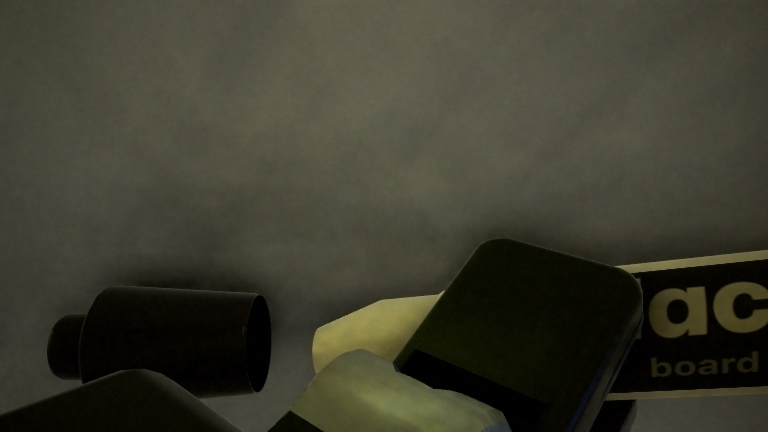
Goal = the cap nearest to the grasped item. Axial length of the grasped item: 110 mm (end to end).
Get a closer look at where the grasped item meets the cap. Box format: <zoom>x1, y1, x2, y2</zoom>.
<zoom>180, 182, 430, 432</zoom>
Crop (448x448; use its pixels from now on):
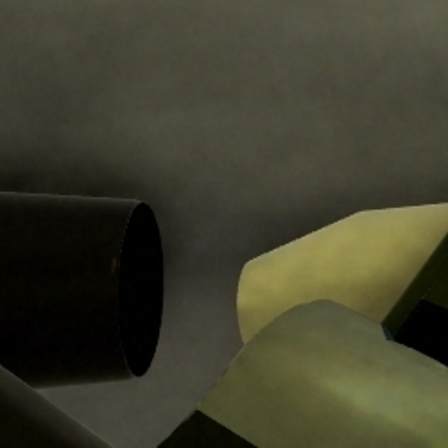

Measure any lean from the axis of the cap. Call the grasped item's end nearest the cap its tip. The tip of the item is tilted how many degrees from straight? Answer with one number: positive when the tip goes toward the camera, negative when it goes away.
-11°

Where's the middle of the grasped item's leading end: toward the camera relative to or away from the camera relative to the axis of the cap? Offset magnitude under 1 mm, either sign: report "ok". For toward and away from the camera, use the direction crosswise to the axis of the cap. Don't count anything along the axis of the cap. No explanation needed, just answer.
ok

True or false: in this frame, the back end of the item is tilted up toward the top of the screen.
True

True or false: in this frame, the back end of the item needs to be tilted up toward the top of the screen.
False
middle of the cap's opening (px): [138, 288]
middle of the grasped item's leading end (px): [254, 308]
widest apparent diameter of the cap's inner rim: 174 px
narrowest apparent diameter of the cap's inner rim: 46 px
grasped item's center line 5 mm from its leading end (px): [311, 304]
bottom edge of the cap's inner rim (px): [136, 377]
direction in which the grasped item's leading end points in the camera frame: [-0.97, 0.12, 0.23]
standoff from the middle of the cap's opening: 9.9 mm
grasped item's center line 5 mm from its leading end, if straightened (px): [313, 307]
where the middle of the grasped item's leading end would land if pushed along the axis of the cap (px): [137, 310]
